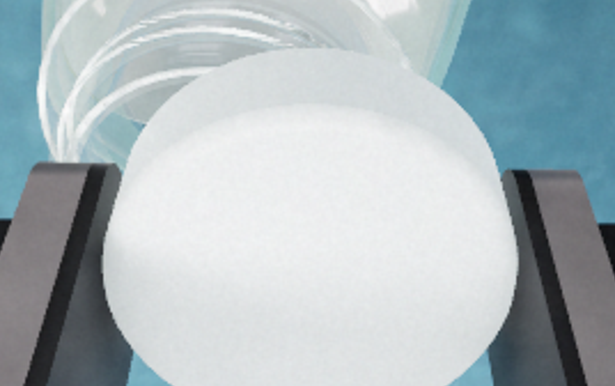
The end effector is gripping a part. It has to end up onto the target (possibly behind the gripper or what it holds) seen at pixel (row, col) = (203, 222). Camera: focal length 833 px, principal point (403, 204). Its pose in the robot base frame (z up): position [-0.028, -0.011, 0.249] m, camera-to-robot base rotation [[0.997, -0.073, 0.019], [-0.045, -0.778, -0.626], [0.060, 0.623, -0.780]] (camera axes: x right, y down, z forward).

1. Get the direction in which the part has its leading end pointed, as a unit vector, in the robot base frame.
[-0.02, -0.05, -1.00]
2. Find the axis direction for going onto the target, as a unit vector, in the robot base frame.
[0.00, 0.00, -1.00]
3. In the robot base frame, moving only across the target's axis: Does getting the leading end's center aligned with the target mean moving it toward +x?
no
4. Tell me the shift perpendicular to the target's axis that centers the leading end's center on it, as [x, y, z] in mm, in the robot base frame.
[-9.6, 1.6, 0.0]
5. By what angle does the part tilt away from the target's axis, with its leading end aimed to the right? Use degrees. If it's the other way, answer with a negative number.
-1
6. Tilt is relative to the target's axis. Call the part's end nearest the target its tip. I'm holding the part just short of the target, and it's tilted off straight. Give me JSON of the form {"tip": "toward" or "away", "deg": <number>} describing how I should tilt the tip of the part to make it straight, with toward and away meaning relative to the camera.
{"tip": "toward", "deg": 3}
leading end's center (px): (315, 219)
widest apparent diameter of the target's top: 316 px
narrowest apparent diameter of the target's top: 240 px
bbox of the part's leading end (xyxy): [121, 48, 501, 352]
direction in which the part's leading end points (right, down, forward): [-0.08, -0.58, 0.81]
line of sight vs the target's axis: 39 deg
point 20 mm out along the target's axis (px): (196, 349)
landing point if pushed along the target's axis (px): (316, 209)
